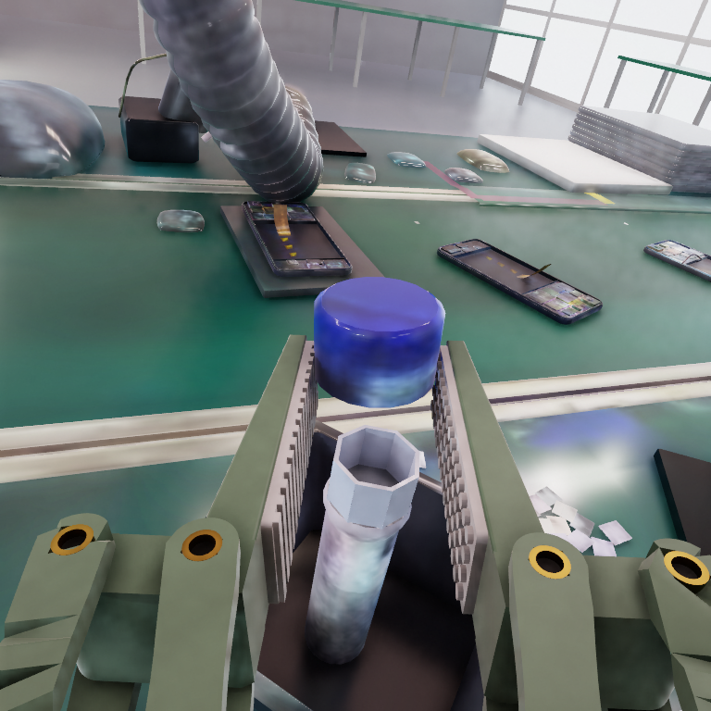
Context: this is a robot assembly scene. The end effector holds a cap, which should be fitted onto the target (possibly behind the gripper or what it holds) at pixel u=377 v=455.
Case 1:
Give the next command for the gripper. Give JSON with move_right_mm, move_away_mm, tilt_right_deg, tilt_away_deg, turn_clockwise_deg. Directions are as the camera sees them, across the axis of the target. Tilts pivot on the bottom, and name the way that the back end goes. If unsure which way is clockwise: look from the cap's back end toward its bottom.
{"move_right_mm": 6.6, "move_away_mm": 1.3, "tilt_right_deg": 6, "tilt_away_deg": 0, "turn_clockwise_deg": 0}
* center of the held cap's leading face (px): (374, 370)
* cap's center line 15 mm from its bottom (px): (378, 323)
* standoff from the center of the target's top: 33.0 mm
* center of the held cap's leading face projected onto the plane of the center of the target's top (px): (356, 453)
